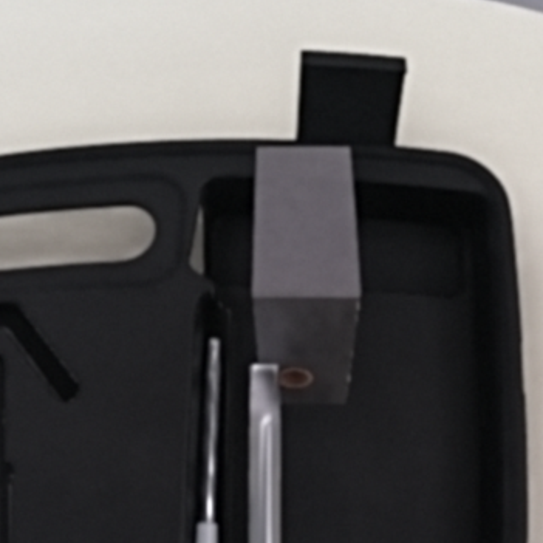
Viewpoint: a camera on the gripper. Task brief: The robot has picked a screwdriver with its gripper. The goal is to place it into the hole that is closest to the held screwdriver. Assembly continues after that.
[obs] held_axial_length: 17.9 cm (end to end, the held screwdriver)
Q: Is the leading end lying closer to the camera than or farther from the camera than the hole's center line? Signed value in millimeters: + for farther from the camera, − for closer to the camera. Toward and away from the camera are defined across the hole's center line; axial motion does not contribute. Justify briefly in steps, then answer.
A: Leading end at [265, 366], hole at [294, 378]
Gap along the axis ≈ 0.5 mm
Pushed straight in, it lands at [265, 364]
Its miss has a component of 13.8 px closer to the camera
Scale that way ≈ 2.87 px/mm
Offset = 13.8 / 2.87 = 4.8 mm
Final answer: -4.8
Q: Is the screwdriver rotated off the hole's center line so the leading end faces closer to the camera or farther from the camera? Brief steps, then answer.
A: If it were straight, the screwdriver would be seen about 58° from end-on
It's seen about 68° from end-on
Its back end leans 68 - 58 = 10° farther from the camera, so its leading end points closer to the camera
Final answer: Closer
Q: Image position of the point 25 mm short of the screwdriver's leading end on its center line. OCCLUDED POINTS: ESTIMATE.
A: [264, 504]
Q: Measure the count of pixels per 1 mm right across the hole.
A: 5.5
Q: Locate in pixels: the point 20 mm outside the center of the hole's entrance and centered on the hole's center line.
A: [294, 477]
